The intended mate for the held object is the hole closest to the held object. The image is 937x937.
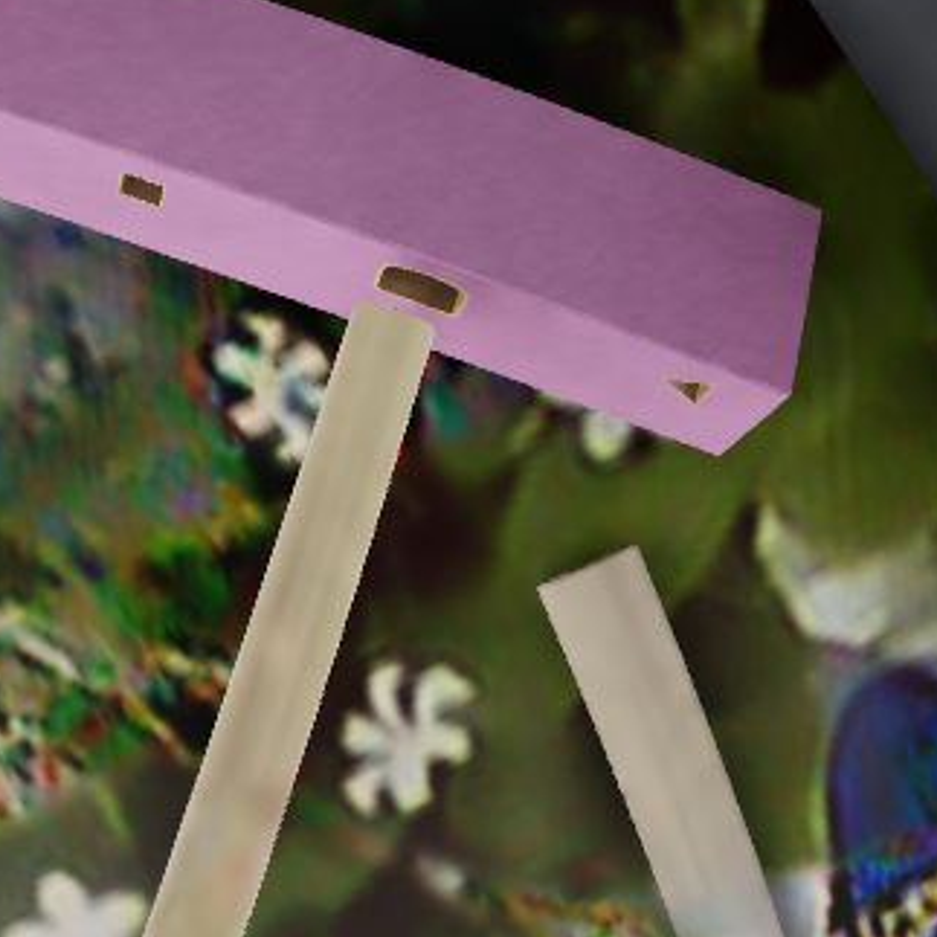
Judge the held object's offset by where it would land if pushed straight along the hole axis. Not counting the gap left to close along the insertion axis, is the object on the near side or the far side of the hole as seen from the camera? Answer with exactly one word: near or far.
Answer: near
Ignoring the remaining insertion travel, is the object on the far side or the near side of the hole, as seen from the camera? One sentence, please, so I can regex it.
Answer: It is on the near side.
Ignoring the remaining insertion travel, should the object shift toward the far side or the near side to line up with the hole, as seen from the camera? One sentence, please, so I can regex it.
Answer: It should shift toward the far side.
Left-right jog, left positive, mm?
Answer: -2.1 mm
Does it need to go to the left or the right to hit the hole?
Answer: right
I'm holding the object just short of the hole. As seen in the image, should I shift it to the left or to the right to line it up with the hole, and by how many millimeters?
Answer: To the right, 2.1 mm
